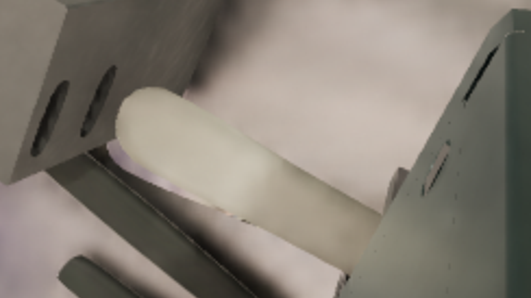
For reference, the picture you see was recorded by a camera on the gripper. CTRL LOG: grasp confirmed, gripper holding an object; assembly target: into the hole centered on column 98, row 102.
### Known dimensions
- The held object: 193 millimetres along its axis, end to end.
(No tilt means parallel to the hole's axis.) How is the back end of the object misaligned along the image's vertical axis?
Tilted up

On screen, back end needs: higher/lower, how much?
Lower, 4.4°

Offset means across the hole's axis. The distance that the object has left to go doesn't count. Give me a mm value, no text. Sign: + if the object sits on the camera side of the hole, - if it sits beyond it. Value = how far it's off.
7.5

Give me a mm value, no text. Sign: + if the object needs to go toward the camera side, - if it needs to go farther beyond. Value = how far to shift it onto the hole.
-7.5

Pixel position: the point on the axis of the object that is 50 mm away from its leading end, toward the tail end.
(320, 221)

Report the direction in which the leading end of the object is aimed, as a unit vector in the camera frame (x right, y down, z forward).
[-0.79, -0.47, 0.40]

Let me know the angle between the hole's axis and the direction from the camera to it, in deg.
65.6°

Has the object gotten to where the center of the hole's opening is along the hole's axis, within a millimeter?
no

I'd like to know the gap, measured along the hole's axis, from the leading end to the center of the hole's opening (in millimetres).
8.9 mm

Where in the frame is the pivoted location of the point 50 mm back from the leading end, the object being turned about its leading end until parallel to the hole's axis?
(309, 236)

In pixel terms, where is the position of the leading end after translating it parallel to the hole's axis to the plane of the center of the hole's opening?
(90, 90)

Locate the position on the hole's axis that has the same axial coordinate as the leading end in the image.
(126, 121)
